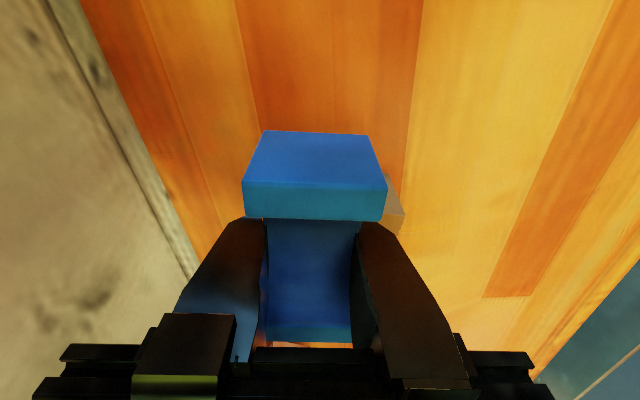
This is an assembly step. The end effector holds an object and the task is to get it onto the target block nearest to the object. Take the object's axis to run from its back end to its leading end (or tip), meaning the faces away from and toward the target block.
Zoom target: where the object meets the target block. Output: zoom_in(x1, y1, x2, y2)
zoom_in(150, 60, 470, 380)
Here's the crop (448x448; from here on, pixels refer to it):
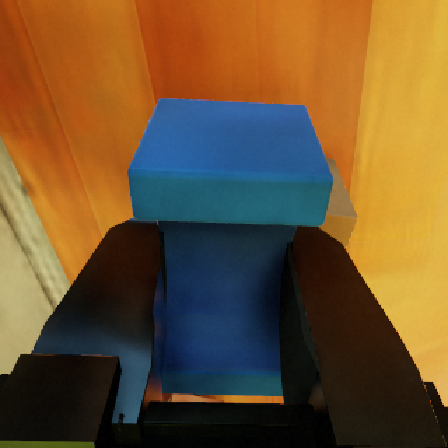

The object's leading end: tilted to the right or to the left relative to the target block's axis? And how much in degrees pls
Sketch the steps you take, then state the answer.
Leading end at [227, 218]
20 mm back along its center line: [225, 278]
If it were straight, that would be at [224, 279]
The difference has a component of 1.0 px to the right
At about 4.94 px/mm, that's 1.0 / 4.94 = 0.2 mm
Its back end leans asin(0.2 / 20) = 1° that way, so its leading end points to the left
So: 1° left

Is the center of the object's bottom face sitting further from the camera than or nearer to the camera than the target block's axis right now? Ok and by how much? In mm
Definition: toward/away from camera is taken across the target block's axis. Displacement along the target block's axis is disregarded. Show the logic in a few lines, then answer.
Leading end at [227, 218], target block at [291, 253]
Gap along the axis ≈ 2.8 mm
Pushed straight on, it lands at [227, 211]
Its miss has a component of 46.7 px nearer to the camera
Scale that way ≈ 2.9 px/mm
Offset = 46.7 / 2.9 = 16.1 mm
So: 16.1 mm nearer

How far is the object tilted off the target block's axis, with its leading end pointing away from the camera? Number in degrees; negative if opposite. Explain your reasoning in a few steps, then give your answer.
Leading end at [227, 218]
20 mm back along its center line: [225, 278]
If it were straight, that would be at [224, 279]
The difference has a component of 1.1 px nearer to the camera
At about 3.45 px/mm, that's 1.1 / 3.45 = 0.3 mm
Its back end leans asin(0.3 / 20) = 1° that way, so its leading end points further from the camera
So: 1

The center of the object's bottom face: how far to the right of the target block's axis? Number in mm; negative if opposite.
-15.7

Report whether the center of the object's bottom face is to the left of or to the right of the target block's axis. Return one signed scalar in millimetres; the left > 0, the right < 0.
15.7

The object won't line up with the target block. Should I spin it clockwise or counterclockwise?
Spin it 5° clockwise.

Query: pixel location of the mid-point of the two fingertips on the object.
[225, 257]

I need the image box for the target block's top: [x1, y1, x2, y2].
[230, 204, 360, 295]

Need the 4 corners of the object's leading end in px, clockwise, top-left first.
[158, 96], [306, 103], [274, 301], [171, 298]

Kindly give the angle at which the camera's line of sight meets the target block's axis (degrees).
44

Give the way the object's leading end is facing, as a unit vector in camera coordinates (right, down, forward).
[-0.01, -0.57, 0.83]

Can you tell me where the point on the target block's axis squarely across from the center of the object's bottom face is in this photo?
[292, 261]
